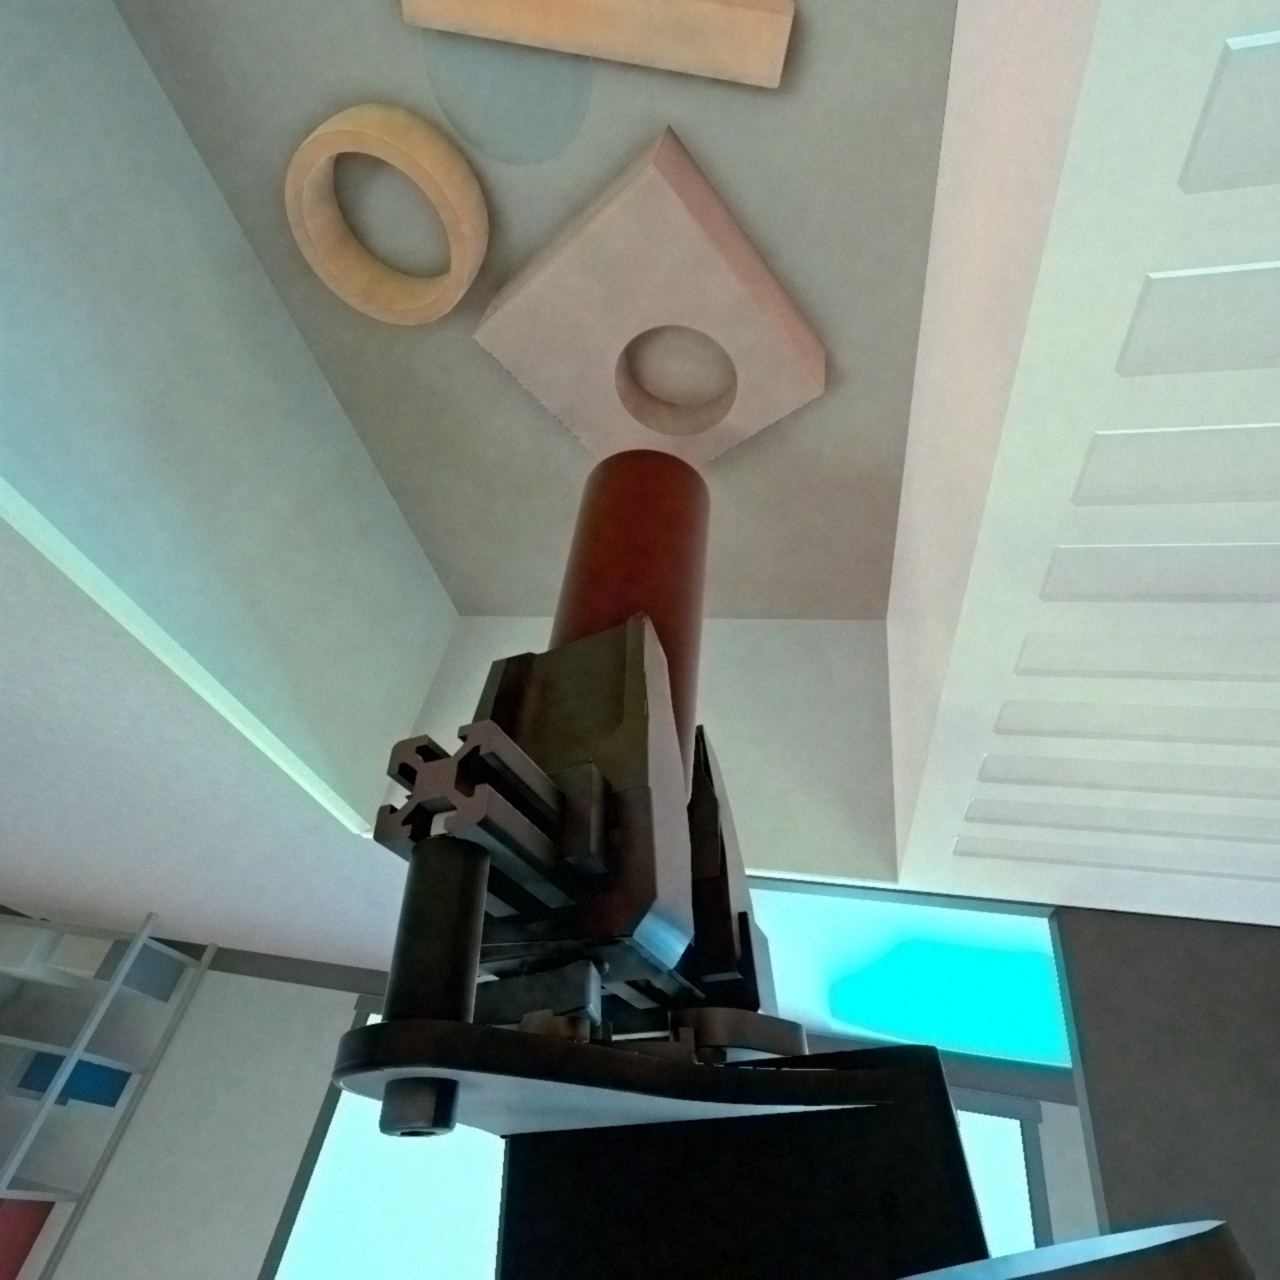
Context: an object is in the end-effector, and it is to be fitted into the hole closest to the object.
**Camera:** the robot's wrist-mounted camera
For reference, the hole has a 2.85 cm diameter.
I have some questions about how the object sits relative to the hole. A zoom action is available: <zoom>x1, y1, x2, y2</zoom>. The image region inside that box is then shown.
<zoom>450, 220, 950, 720</zoom>
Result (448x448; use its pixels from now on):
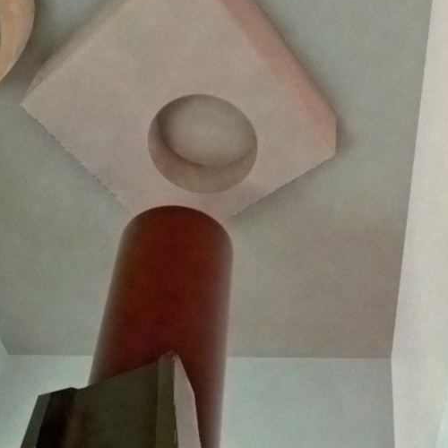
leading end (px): [176, 250]
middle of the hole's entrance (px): [201, 147]
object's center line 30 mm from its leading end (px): [162, 348]
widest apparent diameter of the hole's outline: 111 px
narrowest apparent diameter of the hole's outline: 97 px
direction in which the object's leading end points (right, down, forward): [0.11, -0.80, 0.59]
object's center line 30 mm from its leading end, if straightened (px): [153, 345]
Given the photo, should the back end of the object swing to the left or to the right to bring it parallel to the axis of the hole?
left
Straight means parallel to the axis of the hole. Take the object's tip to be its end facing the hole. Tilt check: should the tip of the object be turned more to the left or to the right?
right
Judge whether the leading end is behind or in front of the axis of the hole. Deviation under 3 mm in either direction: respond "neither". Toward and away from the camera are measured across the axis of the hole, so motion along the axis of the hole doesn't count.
behind
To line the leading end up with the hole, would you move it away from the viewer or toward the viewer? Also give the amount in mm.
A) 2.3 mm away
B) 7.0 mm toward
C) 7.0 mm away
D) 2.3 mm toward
B
